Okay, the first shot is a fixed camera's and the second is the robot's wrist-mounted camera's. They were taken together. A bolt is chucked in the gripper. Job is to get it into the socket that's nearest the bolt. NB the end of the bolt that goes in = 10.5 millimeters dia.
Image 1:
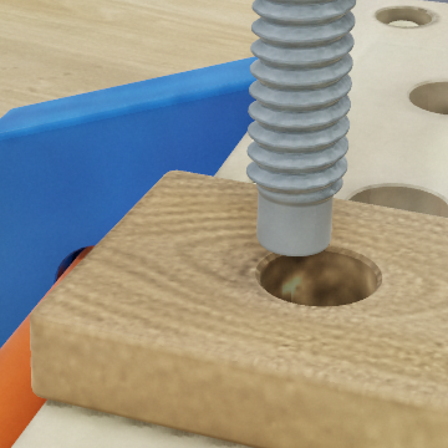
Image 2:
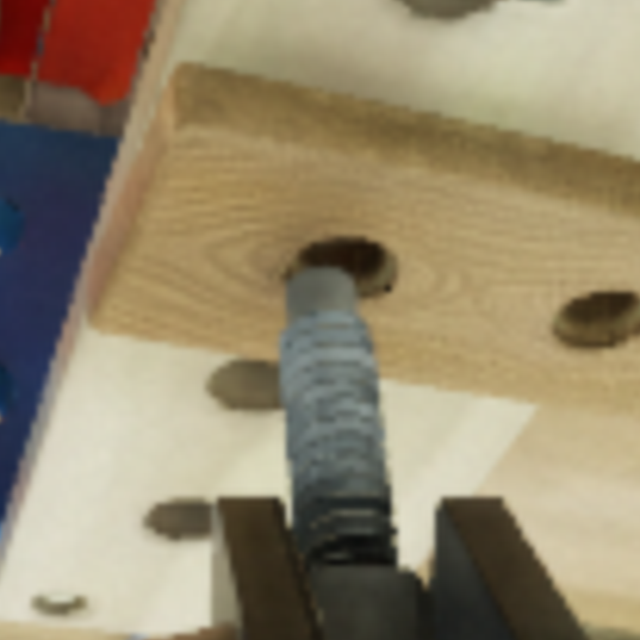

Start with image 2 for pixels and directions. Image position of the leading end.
[319, 286]

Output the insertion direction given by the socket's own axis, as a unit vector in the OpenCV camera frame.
[0.03, -0.80, 0.60]

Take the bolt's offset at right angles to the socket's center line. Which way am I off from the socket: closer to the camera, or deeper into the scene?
Closer to the camera.

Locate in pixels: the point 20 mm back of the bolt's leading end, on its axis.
[334, 427]

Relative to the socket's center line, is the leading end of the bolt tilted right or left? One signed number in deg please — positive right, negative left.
-1

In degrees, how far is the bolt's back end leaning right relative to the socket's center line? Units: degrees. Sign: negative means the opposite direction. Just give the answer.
1

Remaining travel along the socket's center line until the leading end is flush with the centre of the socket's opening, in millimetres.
3.1 mm

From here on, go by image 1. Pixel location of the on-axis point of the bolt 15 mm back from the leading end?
[298, 118]

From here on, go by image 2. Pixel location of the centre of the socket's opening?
[341, 274]

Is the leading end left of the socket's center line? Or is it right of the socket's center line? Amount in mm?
2.7 mm left

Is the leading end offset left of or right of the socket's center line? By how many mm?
2.7 mm left

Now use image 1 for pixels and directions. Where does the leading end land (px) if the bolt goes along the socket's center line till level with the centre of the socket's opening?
[293, 266]

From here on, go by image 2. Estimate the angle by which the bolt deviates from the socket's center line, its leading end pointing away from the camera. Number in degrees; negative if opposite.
1

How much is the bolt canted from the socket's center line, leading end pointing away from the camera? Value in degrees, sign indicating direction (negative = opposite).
1

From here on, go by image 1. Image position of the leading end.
[293, 241]

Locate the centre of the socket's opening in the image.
[318, 274]

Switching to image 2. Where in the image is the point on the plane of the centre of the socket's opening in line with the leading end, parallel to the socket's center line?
[318, 265]

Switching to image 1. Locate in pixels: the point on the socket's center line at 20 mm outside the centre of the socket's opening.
[323, 110]

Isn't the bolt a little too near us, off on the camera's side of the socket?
No

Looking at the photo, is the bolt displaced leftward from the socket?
Yes

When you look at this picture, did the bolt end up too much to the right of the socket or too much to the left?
left
